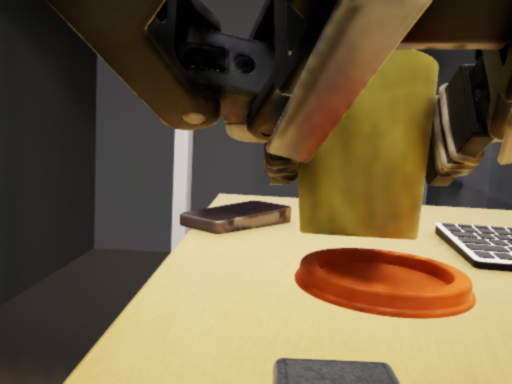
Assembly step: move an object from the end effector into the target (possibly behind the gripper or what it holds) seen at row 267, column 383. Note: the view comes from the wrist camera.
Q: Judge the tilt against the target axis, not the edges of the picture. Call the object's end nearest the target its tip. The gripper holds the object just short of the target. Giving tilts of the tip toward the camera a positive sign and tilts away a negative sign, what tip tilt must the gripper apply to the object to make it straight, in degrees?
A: -11°
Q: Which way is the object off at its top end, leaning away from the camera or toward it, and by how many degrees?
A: Away from the camera, 11°
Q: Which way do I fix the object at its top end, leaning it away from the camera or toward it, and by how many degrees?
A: Toward the camera, 11°
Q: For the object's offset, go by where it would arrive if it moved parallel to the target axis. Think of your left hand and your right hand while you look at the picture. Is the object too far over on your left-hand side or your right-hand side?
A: It's too far over on the left-hand side.
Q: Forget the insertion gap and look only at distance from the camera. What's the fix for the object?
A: Move it toward the camera.
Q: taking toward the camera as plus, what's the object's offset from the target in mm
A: -8 mm
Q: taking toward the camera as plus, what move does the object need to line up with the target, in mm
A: +8 mm
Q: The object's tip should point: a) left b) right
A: a
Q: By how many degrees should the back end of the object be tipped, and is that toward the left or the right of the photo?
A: 2°, toward the right.
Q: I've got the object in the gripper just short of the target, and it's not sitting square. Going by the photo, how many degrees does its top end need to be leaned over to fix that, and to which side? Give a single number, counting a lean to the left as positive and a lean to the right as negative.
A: -2°
